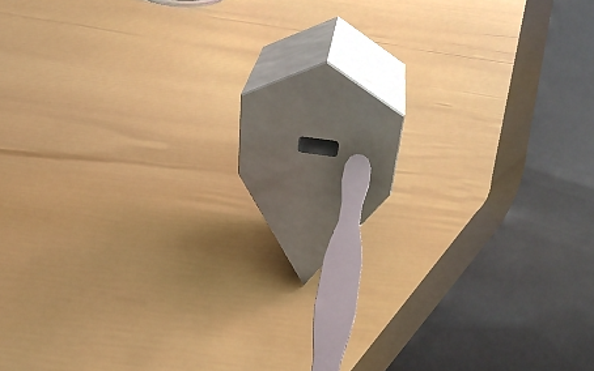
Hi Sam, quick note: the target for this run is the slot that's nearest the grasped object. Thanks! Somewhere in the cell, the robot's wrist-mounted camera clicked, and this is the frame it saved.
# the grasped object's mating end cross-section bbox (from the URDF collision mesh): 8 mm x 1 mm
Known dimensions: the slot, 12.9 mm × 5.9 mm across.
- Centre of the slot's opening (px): (318, 146)
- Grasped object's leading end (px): (359, 154)
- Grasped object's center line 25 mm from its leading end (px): (352, 202)
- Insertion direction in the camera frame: [0.09, -0.50, 0.86]
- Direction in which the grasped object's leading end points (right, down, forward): [0.12, -0.52, 0.84]
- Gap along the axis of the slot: 6.4 mm
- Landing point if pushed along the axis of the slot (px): (360, 144)
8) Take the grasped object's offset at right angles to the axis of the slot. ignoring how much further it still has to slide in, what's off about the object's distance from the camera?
it's too close
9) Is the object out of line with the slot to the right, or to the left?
right
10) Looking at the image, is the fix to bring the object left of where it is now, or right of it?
The fix is to bring it left.
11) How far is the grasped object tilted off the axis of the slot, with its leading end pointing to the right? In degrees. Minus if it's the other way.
1.3
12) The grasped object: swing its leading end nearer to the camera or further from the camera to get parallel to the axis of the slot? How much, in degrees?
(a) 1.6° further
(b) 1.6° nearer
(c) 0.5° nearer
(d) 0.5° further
a
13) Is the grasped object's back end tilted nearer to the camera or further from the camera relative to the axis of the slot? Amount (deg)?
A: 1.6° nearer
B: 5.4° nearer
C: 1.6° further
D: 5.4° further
C
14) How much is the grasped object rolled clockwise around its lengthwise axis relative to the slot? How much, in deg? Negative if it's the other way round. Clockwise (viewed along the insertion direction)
-0.9
